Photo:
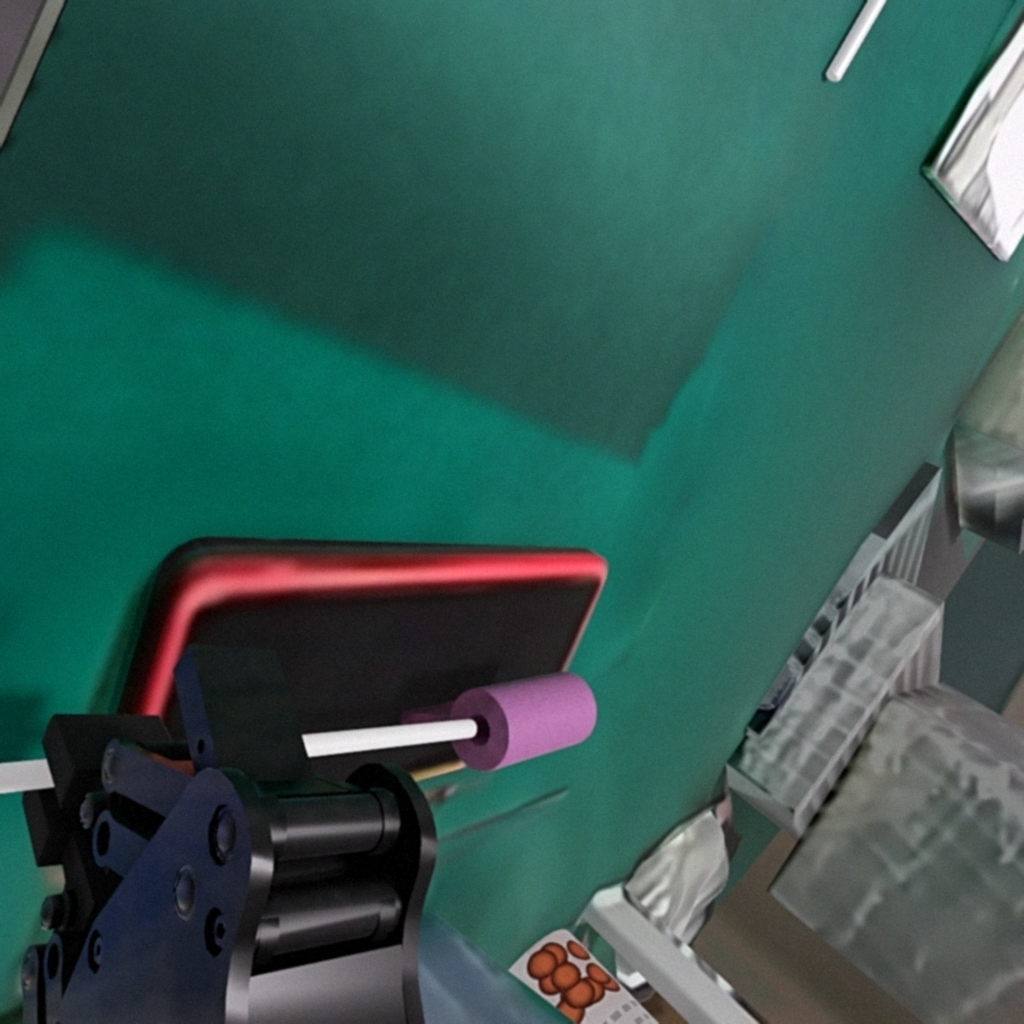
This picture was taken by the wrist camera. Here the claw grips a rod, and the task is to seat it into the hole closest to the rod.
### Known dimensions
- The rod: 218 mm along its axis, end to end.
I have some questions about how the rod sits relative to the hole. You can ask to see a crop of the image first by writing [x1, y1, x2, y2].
[400, 660, 520, 780]
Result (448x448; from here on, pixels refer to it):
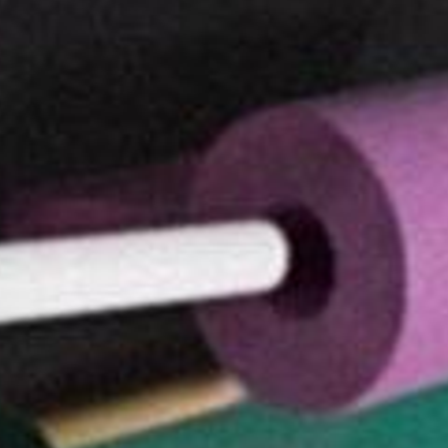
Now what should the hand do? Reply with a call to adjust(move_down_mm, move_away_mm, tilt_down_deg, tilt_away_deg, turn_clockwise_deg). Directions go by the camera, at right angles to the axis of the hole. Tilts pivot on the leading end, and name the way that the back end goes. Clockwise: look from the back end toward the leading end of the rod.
adjust(0.9, -0.2, 5, 1, 0)
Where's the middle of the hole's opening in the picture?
(292, 261)
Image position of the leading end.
(267, 254)
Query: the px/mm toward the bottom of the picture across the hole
14.2
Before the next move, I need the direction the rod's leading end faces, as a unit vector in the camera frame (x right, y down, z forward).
[0.63, 0.12, 0.77]
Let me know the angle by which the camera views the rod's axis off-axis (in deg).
42 degrees
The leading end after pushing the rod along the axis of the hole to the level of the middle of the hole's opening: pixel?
(287, 249)
